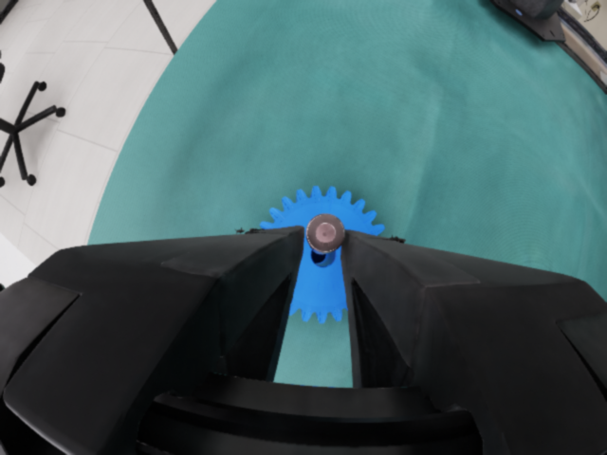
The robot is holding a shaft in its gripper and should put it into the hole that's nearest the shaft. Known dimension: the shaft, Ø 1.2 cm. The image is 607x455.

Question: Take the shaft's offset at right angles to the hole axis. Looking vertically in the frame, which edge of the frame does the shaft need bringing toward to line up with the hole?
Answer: The bottom edge
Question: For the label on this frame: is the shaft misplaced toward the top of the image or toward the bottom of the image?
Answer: Top
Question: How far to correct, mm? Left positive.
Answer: -3.7 mm
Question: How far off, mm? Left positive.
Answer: 3.7 mm
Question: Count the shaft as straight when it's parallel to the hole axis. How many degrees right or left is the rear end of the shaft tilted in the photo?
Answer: 4.6° left.
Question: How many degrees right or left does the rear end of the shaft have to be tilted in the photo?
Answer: 4.6° right.
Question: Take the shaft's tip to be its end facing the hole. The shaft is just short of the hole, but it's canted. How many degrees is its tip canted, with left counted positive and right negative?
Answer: -4.6°
